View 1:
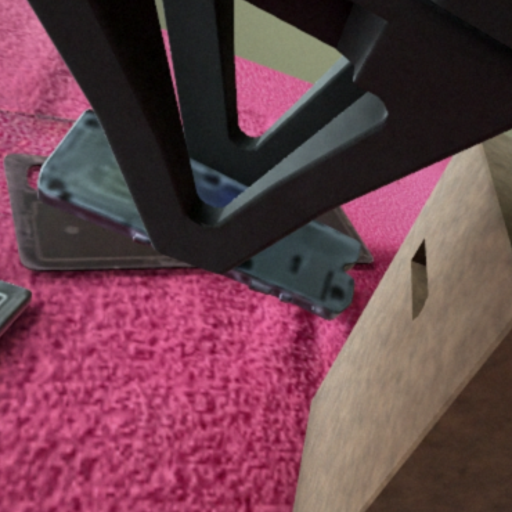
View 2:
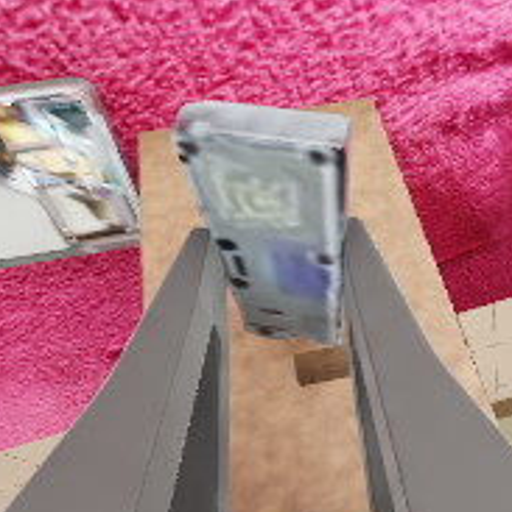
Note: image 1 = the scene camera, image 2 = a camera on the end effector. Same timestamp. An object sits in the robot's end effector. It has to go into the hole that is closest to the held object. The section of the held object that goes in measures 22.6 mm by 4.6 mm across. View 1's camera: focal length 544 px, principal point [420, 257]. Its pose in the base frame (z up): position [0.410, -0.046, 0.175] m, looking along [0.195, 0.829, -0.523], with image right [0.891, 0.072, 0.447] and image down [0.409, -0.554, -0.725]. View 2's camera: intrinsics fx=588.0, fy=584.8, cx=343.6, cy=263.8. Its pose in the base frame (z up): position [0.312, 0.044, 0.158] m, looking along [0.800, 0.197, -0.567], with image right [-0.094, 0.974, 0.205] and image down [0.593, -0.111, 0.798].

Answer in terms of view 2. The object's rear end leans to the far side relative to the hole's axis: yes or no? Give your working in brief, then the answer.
Leading end at [294, 333]
50 mm back along its center line: [268, 198]
If it were straight, that would be at [268, 170]
The difference has a component of 26.1 px to the near side
At about 5.03 px/mm, that's 26.1 / 5.03 = 5.2 mm
Its rear end leans asin(5.2 / 50) = 6° that way, so its leading end points to the far side
So: No
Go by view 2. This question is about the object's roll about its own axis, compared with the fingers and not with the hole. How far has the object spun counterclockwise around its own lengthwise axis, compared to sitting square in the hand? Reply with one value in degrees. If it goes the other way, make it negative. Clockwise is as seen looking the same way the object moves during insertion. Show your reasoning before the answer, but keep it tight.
Across its leading end, its midline runs from [253, 327] to [336, 339]
Square in the fingers, that would run from [252, 336] to [337, 329]
So it's rolled about 14° clockwise
So: -14
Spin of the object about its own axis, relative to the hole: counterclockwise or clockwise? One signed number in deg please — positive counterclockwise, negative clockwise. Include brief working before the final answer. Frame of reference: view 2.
Across its leading end, its midline runs from [253, 327] to [336, 339]
Matched to the hole, that would run from [253, 342] to [336, 324]
So it's rolled about 22° clockwise
So: -22
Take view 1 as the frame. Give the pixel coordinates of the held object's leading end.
[354, 283]
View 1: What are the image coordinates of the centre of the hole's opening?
[419, 278]
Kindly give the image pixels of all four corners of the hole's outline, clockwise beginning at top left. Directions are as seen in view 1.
[424, 237], [428, 299], [412, 324], [410, 260]
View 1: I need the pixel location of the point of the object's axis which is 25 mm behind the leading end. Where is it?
[255, 239]
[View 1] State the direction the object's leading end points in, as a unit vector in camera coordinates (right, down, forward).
[0.84, 0.41, 0.35]
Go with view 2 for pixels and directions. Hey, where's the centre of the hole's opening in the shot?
[345, 360]
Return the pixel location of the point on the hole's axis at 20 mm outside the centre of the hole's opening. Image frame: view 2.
[344, 319]
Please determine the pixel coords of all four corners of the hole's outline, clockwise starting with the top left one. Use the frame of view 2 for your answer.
[287, 355], [394, 333], [404, 365], [293, 388]
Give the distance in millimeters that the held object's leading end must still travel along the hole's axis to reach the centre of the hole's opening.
17.2 mm
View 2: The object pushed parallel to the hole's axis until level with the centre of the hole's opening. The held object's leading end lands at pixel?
[300, 367]
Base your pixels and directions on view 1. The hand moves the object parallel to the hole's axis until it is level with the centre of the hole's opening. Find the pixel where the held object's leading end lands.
[419, 307]
